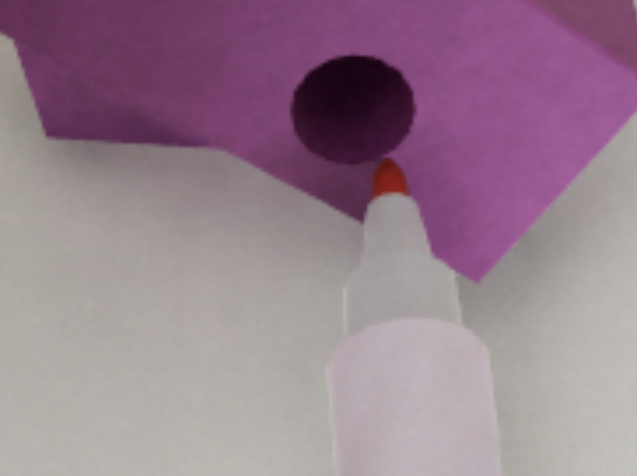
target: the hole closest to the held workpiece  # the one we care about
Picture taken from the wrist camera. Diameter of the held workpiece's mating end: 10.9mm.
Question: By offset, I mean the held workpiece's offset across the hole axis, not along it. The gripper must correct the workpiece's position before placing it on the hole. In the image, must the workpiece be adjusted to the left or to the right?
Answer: To the left
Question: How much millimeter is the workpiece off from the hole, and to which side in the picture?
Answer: 2.6 mm to the right
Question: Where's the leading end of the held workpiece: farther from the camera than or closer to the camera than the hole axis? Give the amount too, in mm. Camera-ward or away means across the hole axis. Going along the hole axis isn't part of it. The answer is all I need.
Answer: 4.1 mm farther
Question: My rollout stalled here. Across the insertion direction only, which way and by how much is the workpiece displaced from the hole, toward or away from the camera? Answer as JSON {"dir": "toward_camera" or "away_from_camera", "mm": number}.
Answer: {"dir": "away_from_camera", "mm": 4.1}
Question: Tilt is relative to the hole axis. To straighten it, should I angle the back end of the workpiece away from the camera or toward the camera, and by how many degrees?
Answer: Toward the camera, 11 degrees
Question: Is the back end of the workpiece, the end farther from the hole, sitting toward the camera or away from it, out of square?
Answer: Away from it
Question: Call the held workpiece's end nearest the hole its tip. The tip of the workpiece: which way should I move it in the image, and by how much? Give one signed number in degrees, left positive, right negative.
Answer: 2°
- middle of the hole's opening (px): (353, 111)
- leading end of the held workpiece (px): (387, 160)
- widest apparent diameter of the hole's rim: 125 px
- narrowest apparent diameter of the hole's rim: 108 px
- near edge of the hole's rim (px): (344, 55)
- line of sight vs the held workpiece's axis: 49 degrees
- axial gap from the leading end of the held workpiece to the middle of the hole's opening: 2.6 mm
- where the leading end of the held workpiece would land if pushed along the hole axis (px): (384, 143)
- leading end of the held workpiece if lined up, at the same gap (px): (355, 129)
